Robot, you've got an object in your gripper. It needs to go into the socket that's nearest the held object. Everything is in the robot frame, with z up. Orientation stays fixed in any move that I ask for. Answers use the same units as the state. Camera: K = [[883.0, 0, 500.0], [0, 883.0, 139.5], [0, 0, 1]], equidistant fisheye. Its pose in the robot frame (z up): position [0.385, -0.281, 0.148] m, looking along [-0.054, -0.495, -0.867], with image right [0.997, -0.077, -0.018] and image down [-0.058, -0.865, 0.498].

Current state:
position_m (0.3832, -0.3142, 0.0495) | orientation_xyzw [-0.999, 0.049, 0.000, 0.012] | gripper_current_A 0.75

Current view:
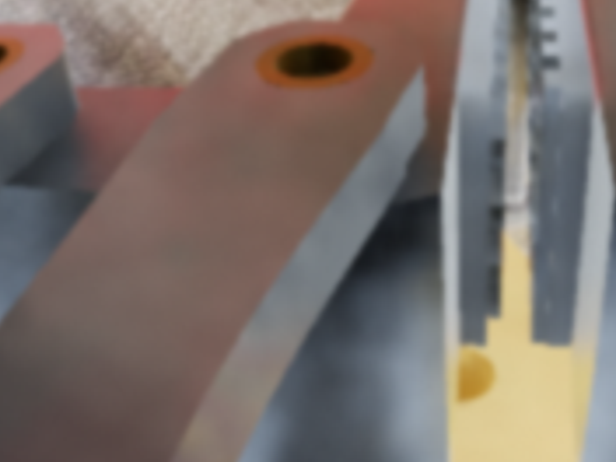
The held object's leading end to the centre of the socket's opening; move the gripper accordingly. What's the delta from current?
(-0.0108, -0.0292, 0.0001)

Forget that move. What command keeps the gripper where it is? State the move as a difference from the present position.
(0.0000, 0.0000, 0.0000)

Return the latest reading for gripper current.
0.75 A
